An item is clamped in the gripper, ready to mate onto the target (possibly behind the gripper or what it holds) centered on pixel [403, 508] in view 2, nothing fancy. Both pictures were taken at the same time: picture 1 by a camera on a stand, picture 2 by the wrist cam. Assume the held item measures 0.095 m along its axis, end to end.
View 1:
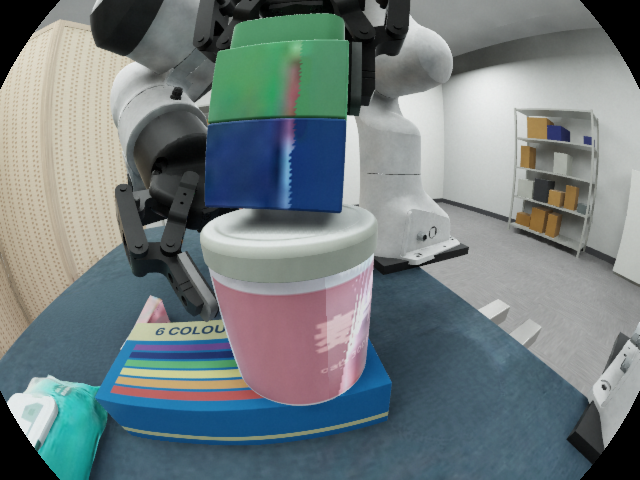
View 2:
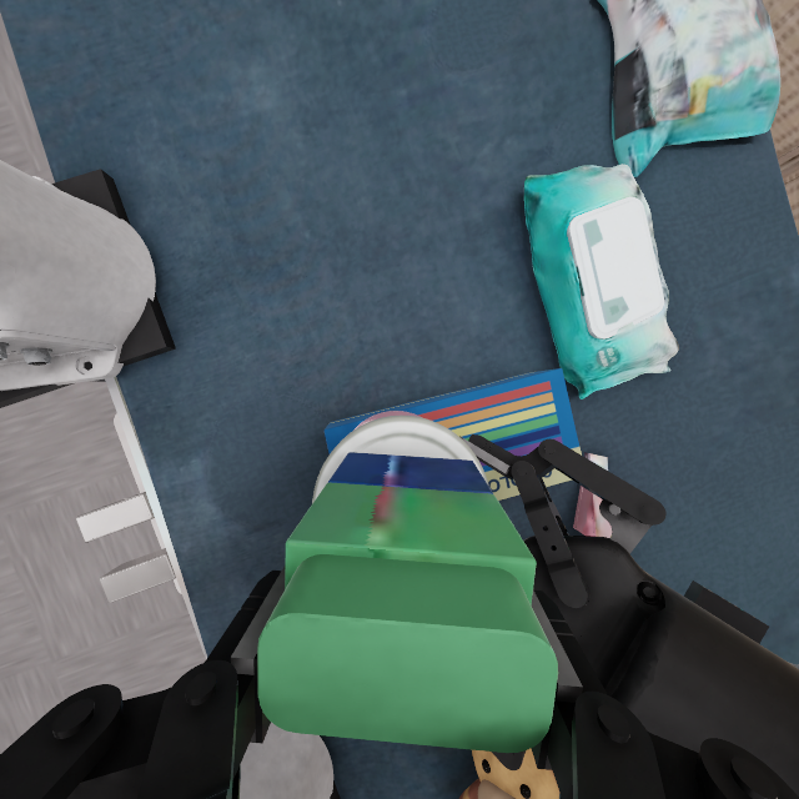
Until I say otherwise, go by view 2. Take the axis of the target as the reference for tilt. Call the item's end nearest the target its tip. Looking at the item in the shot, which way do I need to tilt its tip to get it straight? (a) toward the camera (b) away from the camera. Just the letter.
b
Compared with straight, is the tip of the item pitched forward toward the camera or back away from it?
The tip is pitched forward toward the camera.
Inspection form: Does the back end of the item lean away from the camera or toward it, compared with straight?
The back end leans 5.4° away from the camera.
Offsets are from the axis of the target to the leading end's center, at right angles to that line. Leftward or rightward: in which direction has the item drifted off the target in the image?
Rightward
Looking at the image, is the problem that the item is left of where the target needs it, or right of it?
It's right of it.
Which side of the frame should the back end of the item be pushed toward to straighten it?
Right
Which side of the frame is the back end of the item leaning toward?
Left
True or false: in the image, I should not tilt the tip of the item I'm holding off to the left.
False
